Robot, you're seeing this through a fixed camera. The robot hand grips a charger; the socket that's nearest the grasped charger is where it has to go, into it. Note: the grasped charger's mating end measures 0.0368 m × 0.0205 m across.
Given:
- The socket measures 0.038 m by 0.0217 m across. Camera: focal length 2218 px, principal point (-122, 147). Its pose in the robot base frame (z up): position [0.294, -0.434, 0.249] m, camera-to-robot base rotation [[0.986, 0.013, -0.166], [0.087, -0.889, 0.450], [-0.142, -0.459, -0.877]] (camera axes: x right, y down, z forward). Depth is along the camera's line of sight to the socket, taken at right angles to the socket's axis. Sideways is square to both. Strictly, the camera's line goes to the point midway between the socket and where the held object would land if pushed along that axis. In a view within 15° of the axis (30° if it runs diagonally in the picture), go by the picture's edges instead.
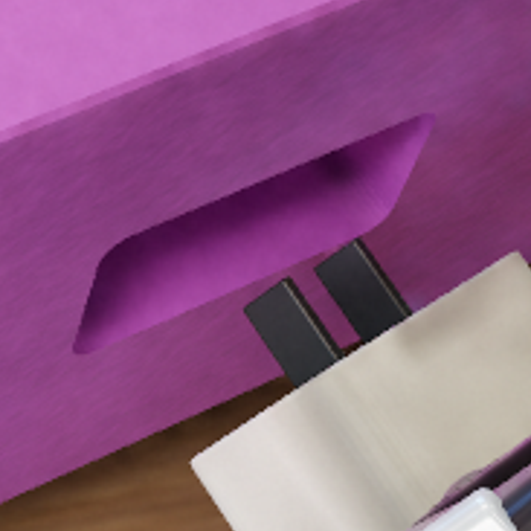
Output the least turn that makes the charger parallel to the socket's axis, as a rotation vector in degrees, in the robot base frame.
[-13, -8, -4]
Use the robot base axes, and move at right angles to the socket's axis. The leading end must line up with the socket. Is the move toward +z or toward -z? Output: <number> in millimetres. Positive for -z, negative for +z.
3
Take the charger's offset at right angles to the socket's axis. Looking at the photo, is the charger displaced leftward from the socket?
No
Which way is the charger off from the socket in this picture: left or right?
right
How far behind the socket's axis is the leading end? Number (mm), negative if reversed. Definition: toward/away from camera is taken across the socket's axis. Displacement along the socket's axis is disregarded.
-3
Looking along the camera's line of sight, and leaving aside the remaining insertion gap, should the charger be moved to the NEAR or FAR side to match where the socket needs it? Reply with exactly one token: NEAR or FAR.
FAR
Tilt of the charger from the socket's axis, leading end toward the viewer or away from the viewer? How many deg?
toward, 16.1°
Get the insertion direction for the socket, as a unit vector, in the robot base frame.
[-0.54, 0.84, 0.00]
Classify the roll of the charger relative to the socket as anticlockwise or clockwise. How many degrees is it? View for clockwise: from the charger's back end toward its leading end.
clockwise, 24.8°
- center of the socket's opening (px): (253, 235)
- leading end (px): (301, 271)
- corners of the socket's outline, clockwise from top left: (103, 246), (444, 104), (384, 225), (67, 363)
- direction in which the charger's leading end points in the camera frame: [-0.54, -0.82, 0.21]
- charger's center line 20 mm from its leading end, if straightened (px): (423, 446)
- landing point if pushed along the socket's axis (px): (261, 215)
